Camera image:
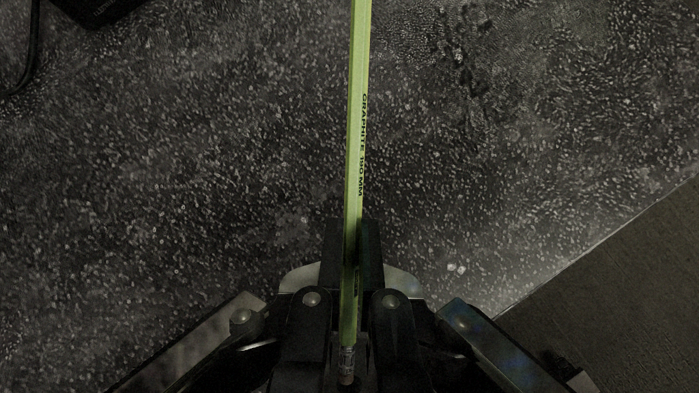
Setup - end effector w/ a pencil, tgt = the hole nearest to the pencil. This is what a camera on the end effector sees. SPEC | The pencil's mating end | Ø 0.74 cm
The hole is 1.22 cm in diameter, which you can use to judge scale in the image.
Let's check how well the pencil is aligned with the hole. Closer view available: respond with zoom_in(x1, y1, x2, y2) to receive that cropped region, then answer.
zoom_in(280, 293, 380, 393)
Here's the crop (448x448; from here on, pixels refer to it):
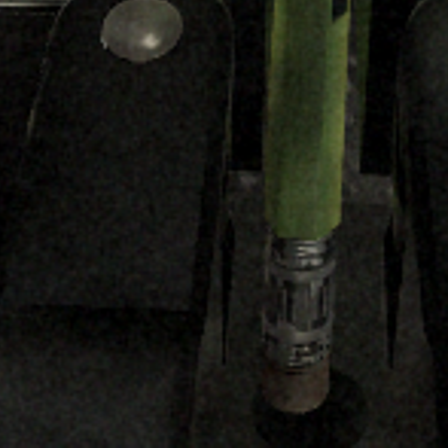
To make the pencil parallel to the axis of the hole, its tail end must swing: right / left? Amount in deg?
1° right
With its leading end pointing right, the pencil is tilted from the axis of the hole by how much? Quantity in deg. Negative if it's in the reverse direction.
+1
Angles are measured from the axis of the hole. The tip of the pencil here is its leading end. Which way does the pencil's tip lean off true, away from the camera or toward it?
Toward
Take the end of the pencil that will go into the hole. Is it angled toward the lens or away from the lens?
Toward the lens
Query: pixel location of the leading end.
(294, 391)
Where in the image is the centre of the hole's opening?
(310, 409)
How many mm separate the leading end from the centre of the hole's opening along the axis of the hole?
1.9 mm
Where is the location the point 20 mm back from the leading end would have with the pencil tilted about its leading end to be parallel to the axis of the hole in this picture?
(304, 224)
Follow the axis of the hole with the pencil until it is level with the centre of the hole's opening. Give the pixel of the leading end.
(293, 407)
